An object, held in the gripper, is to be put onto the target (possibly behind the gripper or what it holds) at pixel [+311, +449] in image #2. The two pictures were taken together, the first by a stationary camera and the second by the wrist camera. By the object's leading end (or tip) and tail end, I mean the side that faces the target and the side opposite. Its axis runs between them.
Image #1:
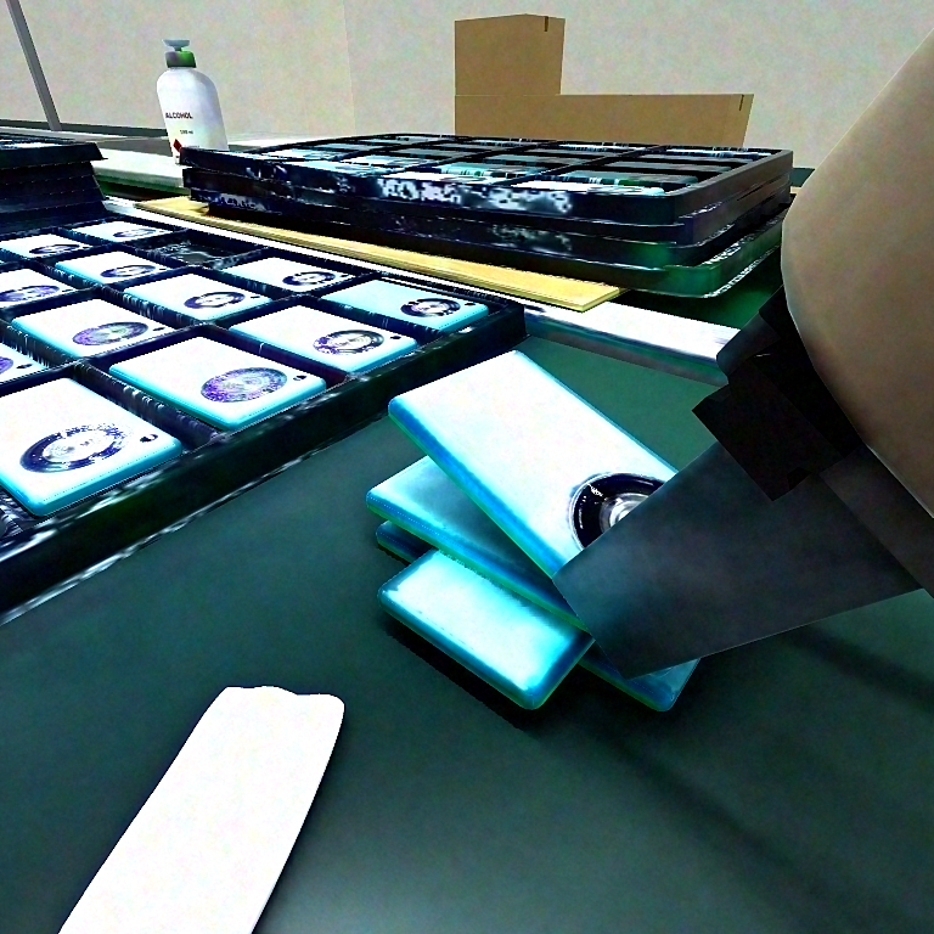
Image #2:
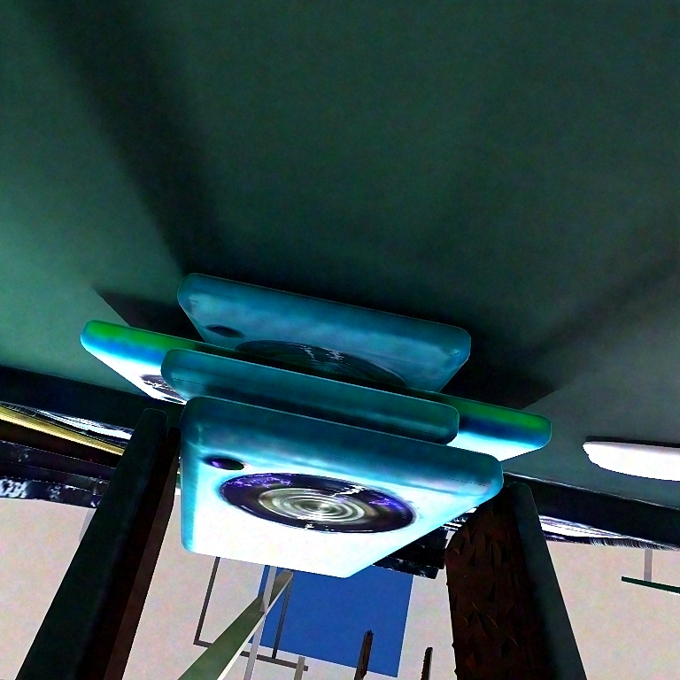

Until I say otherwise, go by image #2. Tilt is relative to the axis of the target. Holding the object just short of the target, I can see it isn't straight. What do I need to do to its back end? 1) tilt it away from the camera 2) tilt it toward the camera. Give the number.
1
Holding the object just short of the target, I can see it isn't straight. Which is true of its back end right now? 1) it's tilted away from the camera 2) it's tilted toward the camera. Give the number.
2
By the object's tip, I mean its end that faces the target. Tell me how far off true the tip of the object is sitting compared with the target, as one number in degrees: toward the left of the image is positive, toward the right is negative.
3.9°
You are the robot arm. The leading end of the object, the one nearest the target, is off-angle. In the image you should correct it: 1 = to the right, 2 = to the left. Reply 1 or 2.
1
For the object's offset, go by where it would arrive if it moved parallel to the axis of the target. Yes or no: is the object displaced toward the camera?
Yes
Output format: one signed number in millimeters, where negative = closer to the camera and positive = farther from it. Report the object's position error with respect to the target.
-7.6
